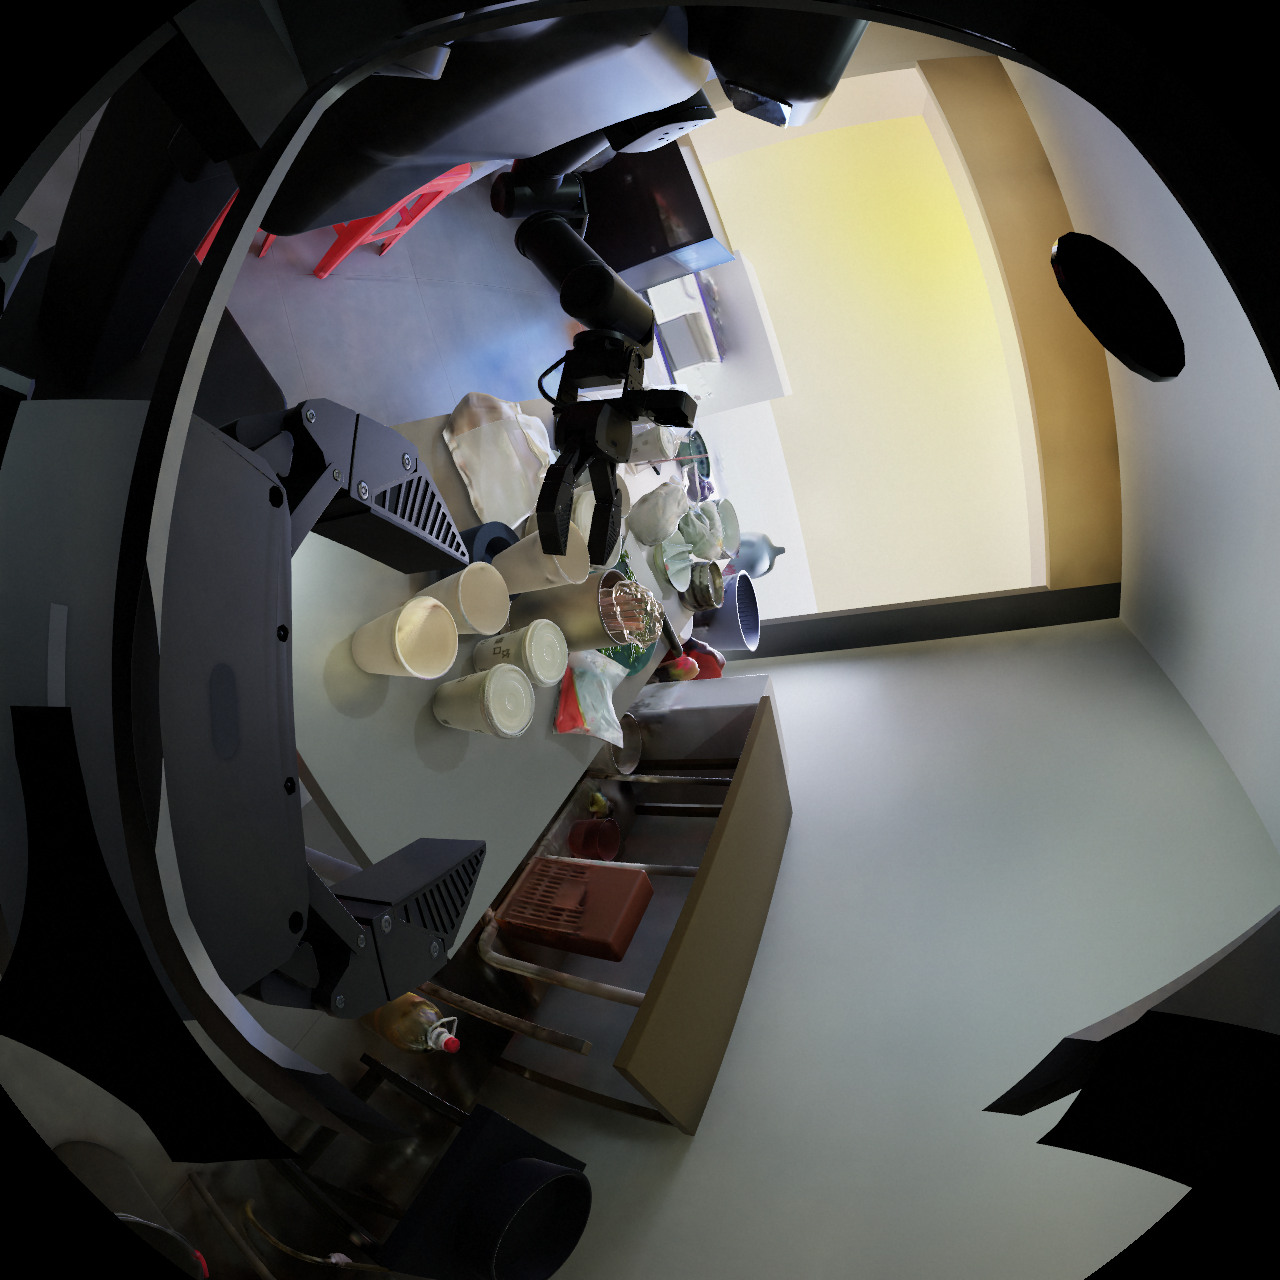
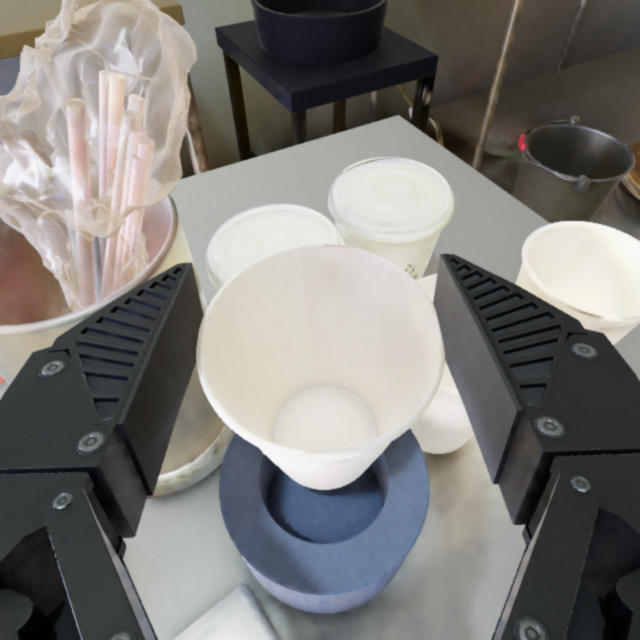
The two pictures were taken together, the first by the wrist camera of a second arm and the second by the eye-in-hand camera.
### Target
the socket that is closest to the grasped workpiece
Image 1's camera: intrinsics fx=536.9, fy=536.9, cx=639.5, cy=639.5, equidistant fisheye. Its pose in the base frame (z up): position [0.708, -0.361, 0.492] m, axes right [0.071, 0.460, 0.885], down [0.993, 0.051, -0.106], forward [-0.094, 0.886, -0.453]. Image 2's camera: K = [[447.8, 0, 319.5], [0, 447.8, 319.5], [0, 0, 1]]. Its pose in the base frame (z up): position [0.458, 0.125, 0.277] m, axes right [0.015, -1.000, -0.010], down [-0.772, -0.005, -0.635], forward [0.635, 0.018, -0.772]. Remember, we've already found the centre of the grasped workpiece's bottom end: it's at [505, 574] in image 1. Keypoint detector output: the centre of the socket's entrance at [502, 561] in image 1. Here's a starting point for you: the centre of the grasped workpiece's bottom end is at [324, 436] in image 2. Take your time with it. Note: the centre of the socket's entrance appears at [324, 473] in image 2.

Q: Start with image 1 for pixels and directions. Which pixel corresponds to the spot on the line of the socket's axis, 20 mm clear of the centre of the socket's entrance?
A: [514, 558]
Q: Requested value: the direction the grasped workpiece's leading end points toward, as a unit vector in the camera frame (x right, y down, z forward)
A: [-0.88, 0.21, 0.43]
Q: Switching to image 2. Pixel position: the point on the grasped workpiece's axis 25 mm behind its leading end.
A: [323, 418]
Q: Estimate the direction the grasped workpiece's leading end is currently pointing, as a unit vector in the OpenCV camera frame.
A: [0.02, 0.55, 0.84]
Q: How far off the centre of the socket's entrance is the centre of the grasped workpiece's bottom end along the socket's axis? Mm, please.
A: 4.4 mm
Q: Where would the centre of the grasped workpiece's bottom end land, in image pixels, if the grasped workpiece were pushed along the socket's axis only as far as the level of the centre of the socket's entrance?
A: [324, 440]
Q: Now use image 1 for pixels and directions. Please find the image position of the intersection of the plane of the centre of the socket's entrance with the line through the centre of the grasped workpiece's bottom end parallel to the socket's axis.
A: [502, 574]
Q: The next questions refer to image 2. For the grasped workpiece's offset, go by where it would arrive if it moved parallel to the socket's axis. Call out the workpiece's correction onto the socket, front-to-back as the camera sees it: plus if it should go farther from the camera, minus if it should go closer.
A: -17.3 mm
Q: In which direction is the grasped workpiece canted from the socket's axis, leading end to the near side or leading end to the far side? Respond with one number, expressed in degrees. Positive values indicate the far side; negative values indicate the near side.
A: 6
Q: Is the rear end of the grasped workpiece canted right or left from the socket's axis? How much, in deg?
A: 1° left
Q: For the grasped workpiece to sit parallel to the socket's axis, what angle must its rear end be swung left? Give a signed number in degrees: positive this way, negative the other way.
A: -1
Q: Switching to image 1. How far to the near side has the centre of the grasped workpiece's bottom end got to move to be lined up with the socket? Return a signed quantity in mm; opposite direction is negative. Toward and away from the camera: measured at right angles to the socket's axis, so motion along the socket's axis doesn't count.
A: -5.4
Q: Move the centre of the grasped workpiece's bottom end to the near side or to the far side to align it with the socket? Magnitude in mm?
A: 5.4 mm to the far side
